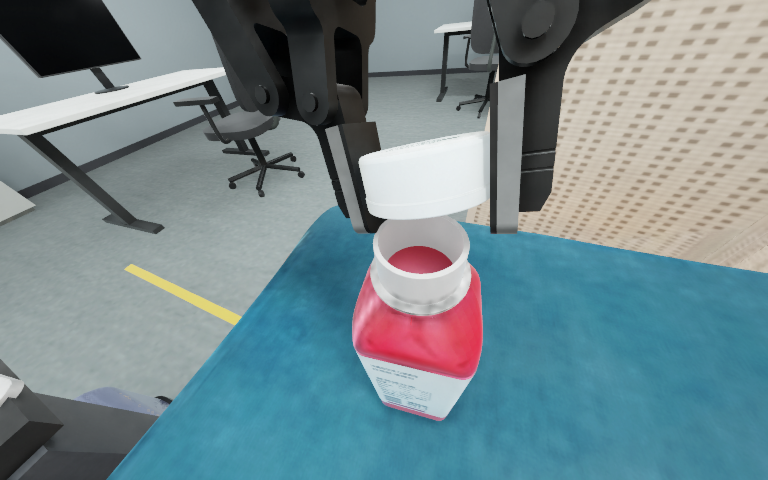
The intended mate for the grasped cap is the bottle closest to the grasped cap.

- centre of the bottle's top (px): (419, 239)
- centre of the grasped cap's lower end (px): (427, 198)
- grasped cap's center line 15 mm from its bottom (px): (421, 150)
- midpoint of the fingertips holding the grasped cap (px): (429, 209)
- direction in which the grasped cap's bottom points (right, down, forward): [0.19, 0.90, 0.39]
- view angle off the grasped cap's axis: 75°
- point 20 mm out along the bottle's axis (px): (421, 191)
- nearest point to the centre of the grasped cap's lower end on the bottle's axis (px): (420, 210)
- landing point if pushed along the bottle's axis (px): (425, 226)

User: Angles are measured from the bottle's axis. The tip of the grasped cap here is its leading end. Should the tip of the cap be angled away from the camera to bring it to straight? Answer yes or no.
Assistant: yes

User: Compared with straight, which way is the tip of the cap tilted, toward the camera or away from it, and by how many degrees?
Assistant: Toward the camera, 20°

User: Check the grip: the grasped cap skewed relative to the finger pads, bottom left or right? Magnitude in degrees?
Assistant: 0°

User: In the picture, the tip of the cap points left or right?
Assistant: right

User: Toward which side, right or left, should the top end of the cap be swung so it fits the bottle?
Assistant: right

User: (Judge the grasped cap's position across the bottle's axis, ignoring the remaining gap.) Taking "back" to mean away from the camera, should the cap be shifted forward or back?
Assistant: forward

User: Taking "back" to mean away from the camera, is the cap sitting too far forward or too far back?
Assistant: too far back
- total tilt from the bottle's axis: 22°
